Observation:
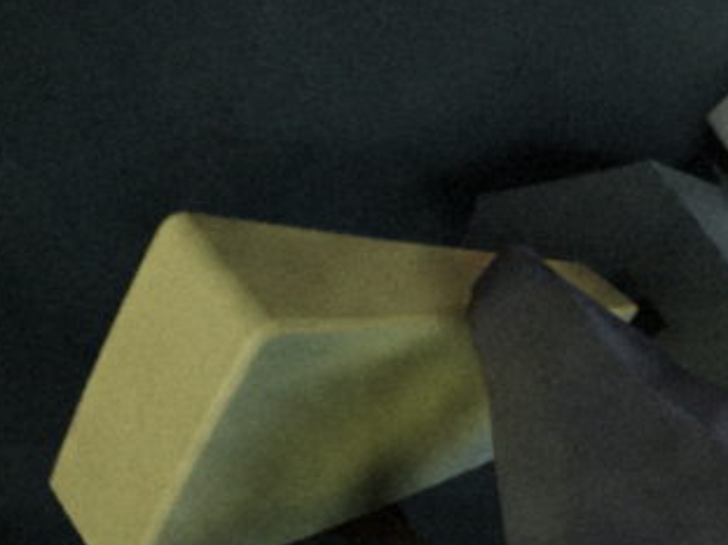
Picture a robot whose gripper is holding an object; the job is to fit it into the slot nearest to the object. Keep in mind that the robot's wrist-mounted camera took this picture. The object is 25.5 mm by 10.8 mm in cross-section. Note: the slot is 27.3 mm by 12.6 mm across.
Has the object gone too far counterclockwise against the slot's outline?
Yes
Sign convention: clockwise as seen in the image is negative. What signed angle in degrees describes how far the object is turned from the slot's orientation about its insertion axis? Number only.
15
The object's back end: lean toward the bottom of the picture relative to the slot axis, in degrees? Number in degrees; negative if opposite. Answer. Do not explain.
0
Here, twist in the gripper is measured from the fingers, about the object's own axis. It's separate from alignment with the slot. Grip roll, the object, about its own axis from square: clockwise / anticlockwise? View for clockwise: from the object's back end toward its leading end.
Anticlockwise
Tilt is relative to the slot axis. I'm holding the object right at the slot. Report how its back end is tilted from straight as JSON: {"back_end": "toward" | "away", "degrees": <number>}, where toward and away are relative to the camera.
{"back_end": "toward", "degrees": 6}
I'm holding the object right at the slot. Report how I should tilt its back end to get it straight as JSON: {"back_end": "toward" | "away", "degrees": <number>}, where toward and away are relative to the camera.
{"back_end": "away", "degrees": 6}
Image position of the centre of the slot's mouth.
(579, 345)
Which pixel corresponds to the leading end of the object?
(563, 351)
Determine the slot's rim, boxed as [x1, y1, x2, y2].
[498, 259, 668, 424]
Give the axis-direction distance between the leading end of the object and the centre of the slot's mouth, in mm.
6 mm
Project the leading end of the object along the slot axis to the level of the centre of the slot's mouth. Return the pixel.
(579, 348)
